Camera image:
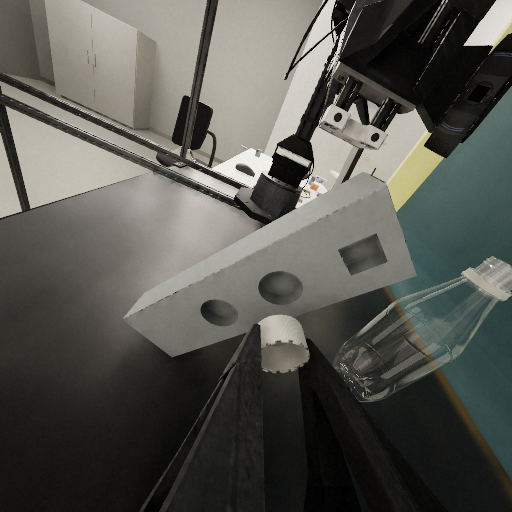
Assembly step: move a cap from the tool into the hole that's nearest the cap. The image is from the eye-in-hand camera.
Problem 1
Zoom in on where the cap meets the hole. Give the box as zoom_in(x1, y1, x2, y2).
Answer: zoom_in(200, 230, 340, 370)
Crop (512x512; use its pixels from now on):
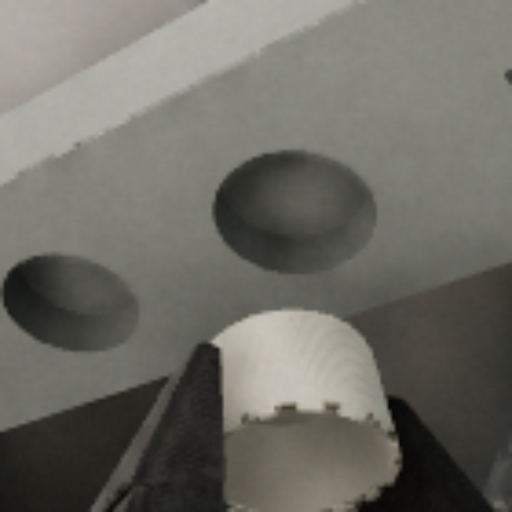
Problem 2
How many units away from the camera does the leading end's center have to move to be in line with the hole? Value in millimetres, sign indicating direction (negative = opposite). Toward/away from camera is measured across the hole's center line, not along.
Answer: -11
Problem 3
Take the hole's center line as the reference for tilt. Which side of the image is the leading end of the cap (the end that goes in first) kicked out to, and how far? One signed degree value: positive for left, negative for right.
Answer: 9°
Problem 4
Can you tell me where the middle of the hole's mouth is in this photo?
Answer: [293, 216]
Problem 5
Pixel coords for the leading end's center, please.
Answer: [284, 366]
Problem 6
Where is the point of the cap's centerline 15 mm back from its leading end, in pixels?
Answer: [296, 449]
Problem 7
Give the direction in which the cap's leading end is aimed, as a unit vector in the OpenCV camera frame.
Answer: [-0.03, -0.53, 0.85]
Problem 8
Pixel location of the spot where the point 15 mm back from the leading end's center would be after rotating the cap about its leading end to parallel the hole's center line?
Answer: [281, 449]
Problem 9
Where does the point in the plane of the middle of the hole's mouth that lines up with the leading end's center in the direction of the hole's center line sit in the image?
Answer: [287, 257]
